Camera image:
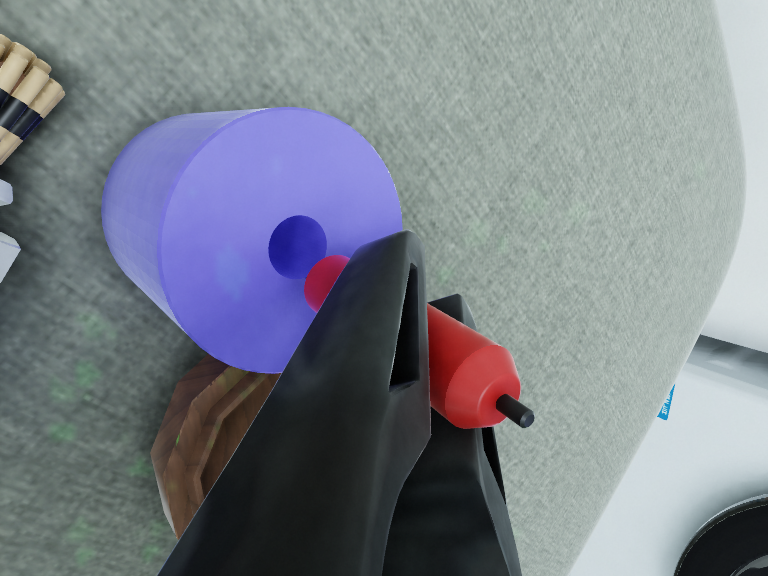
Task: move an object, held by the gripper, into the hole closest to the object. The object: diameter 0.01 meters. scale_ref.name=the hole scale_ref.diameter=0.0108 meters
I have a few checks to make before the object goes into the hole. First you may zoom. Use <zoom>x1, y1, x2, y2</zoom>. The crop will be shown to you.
<zoom>210, 190, 510, 490</zoom>
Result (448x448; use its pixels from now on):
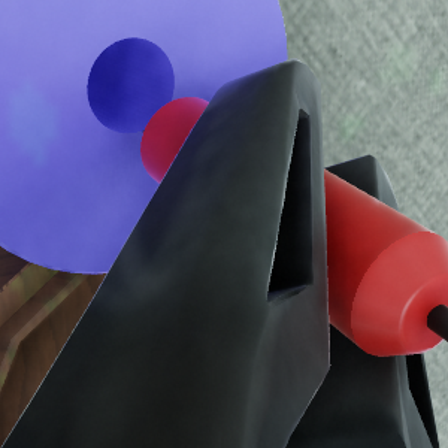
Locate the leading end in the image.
x=182, y=141
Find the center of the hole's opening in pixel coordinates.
x=132, y=86
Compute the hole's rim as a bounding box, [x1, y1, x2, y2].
[87, 37, 174, 133]
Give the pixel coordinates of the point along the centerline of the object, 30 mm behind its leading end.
x=361, y=265
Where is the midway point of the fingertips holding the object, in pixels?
x=342, y=131
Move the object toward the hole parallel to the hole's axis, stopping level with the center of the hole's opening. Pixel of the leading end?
x=144, y=124
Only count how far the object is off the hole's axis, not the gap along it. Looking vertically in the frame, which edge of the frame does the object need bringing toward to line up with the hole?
The top edge
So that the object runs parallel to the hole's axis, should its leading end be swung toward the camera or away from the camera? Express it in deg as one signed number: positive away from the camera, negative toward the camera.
0
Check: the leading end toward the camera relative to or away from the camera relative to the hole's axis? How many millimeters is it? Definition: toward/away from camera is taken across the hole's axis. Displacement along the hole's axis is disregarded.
Away, 3.3 mm
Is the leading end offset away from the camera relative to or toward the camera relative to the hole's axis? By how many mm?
Away, 3.3 mm
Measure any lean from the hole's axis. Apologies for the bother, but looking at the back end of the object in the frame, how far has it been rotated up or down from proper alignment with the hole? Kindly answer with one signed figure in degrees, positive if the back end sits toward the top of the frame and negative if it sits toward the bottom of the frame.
-6°
